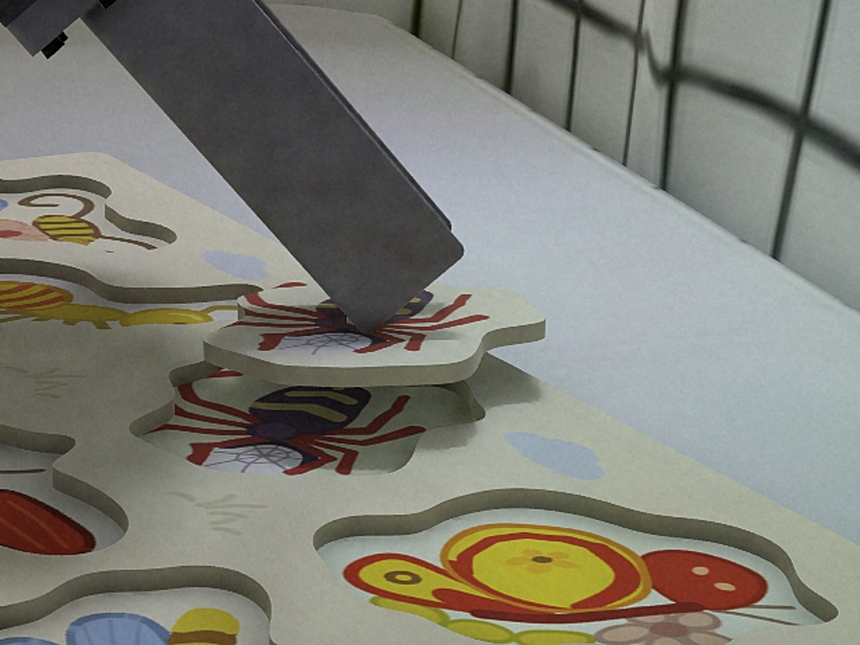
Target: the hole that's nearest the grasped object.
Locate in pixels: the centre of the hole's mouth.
[303, 406]

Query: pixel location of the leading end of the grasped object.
[367, 335]

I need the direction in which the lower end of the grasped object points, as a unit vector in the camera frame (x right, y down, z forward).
[0.00, 0.97, 0.26]

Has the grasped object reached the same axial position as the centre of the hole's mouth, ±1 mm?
No

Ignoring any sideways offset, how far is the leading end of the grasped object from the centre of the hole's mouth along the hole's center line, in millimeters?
8.9 mm

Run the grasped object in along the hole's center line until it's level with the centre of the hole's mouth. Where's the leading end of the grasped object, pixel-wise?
[365, 382]

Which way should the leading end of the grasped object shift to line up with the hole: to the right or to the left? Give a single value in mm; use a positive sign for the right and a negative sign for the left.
-10.8

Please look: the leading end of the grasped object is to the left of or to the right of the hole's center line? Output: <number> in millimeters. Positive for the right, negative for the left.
10.8

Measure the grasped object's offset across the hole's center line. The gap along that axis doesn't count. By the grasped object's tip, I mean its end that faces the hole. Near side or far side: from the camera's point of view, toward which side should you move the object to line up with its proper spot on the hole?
Near side

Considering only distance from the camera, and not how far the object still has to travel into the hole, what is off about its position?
It is too far from the camera

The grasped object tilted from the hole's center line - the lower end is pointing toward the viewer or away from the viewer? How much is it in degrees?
Toward, 3.2°

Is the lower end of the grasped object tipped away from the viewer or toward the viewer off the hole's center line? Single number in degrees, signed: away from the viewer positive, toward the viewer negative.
-3.2

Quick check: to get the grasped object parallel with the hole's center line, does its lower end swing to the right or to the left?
Left

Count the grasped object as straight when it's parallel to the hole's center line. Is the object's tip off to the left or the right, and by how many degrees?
The right, 2.7°
